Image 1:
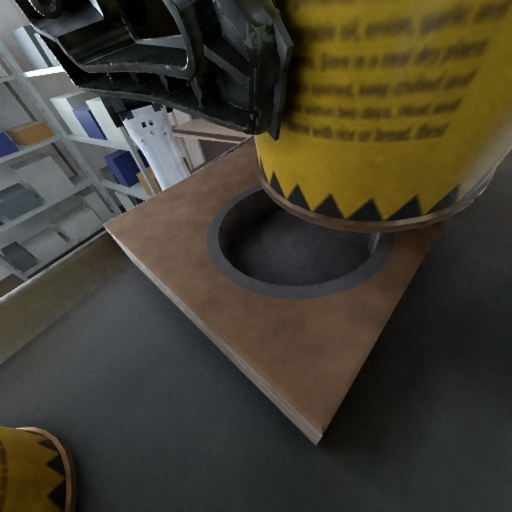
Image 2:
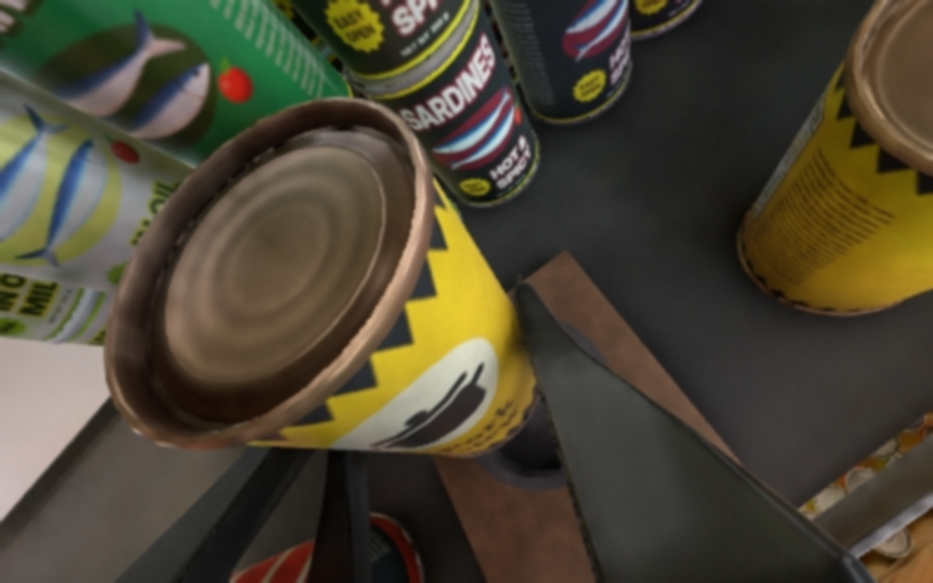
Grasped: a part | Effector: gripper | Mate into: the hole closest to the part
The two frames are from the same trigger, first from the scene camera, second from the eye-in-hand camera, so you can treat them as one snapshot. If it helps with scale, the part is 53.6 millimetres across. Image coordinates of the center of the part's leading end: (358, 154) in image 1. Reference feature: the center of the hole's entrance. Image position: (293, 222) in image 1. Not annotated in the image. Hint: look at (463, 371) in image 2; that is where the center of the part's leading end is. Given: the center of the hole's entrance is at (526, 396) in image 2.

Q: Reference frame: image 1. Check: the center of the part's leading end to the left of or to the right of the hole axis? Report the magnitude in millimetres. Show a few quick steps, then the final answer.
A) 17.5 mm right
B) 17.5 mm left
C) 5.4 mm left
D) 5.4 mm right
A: Leading end at (358, 154), hole at (293, 222)
Gap along the axis ≈ 23.2 mm
Pushed straight in, it lands at (346, 223)
Its miss has a component of 52.4 px right
Scale that way ≈ 2.99 px/mm
Offset = 52.4 / 2.99 = 17.5 mm
=> A
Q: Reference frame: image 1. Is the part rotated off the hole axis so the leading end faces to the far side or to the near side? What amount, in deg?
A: Far side, 10°
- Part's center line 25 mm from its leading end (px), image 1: (388, 19)
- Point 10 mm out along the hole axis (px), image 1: (292, 198)
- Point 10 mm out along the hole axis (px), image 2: (519, 396)
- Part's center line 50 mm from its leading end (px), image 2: (388, 324)
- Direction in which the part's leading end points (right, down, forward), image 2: [0.33, 0.40, 0.85]
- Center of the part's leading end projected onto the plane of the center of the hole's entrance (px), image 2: (488, 374)
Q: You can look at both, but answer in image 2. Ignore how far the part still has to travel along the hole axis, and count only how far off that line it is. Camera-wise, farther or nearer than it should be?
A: Farther
